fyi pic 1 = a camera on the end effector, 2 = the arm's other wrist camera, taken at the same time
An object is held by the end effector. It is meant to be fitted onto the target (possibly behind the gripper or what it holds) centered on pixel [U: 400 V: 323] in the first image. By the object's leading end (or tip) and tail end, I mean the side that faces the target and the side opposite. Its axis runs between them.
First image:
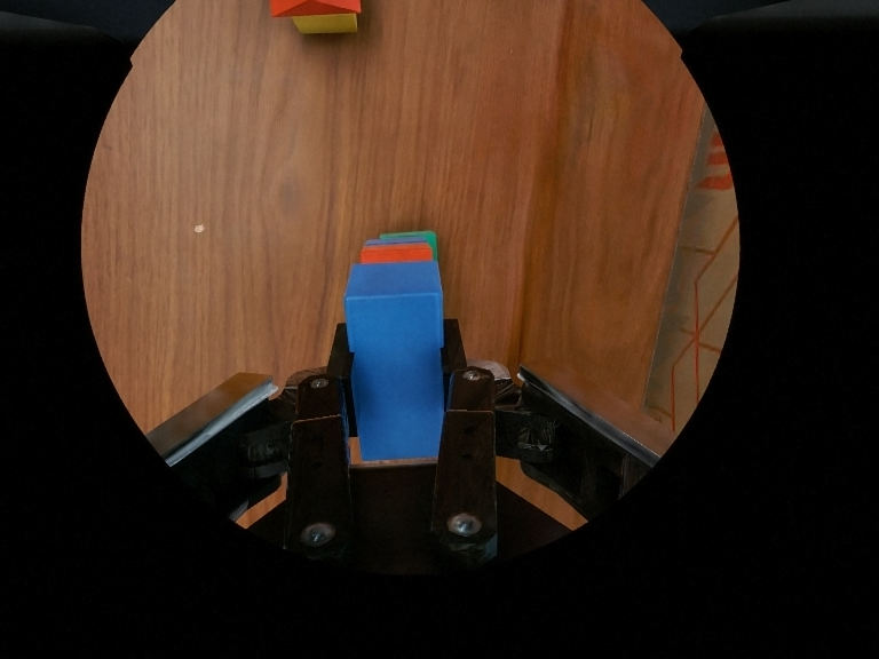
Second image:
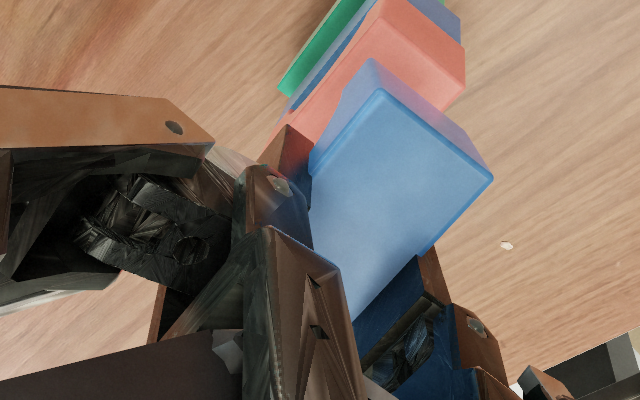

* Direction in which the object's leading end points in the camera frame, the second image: [0.02, -0.39, 0.92]
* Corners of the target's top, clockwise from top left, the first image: (358, 251), (433, 247), (440, 390), (370, 395)

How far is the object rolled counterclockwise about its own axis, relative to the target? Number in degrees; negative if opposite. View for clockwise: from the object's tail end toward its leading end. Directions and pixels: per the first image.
0
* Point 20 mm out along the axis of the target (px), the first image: (401, 334)

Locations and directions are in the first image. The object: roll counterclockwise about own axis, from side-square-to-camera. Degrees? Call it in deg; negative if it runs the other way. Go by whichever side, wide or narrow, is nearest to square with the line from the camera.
4
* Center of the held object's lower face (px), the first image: (399, 340)
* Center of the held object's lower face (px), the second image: (336, 192)

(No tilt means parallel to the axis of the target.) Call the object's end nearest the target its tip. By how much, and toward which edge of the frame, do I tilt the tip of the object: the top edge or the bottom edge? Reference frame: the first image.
13° toward the bottom edge
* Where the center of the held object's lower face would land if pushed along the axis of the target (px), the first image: (399, 322)
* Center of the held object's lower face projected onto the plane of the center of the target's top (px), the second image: (352, 135)

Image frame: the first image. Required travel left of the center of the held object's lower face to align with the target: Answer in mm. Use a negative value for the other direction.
-0.7
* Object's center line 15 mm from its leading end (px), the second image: (336, 218)
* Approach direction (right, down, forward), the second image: [0.17, -0.53, 0.83]
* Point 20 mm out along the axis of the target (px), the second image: (340, 169)
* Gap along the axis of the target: 29.9 mm
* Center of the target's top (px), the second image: (351, 133)

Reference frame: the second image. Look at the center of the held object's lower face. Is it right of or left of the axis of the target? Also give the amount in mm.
Right, 0.5 mm
